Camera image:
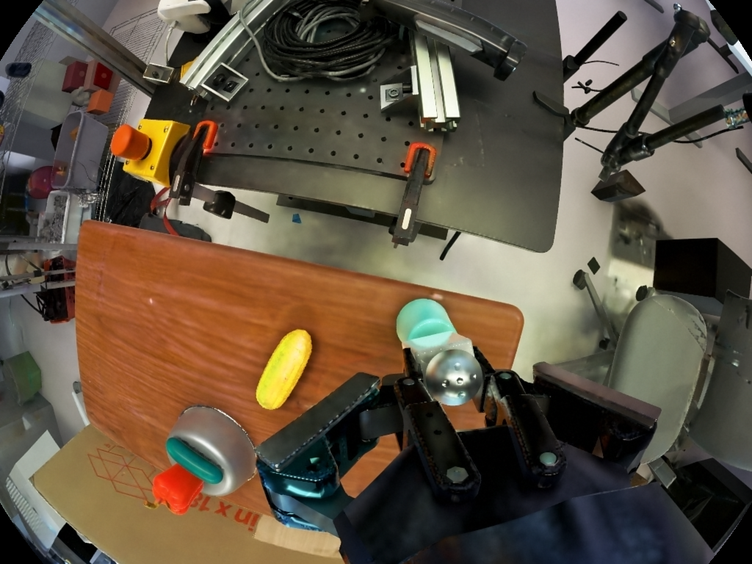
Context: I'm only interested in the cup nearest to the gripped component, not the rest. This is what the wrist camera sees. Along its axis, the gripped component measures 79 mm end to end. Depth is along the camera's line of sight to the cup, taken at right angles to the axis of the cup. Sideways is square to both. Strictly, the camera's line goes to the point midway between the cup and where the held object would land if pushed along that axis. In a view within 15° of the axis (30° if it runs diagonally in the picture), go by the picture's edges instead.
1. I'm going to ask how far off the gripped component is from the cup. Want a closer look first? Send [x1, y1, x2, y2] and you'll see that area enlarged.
[320, 280, 530, 490]
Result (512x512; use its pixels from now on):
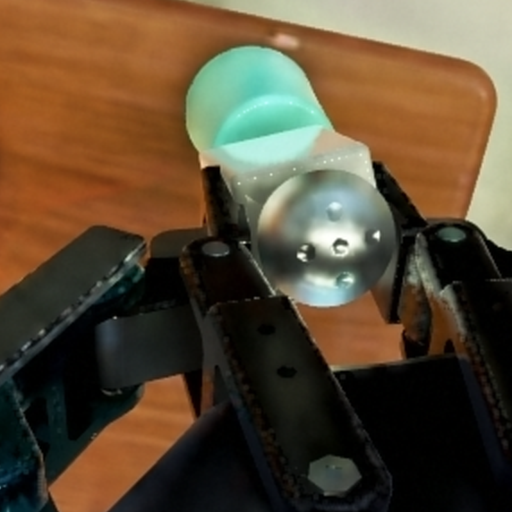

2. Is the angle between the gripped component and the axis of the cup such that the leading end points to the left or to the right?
left

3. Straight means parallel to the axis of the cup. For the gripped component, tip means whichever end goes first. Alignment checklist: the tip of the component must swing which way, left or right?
right

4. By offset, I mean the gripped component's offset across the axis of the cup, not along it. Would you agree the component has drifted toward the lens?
No

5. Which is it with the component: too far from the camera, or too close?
Too far from the camera, 4.5 mm.

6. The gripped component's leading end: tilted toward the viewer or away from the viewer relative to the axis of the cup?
away

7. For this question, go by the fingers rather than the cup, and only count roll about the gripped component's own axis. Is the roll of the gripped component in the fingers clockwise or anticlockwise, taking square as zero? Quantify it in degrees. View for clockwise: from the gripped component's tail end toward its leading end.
anticlockwise, 11°
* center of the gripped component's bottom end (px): x=272, y=198
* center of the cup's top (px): x=276, y=159
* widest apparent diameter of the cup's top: 127 px
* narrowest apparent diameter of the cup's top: 119 px
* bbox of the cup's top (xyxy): [213, 96, 338, 218]
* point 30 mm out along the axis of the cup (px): x=294, y=191
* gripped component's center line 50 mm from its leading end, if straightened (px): x=305, y=274
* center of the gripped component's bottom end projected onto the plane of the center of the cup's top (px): x=264, y=181
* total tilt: 13°
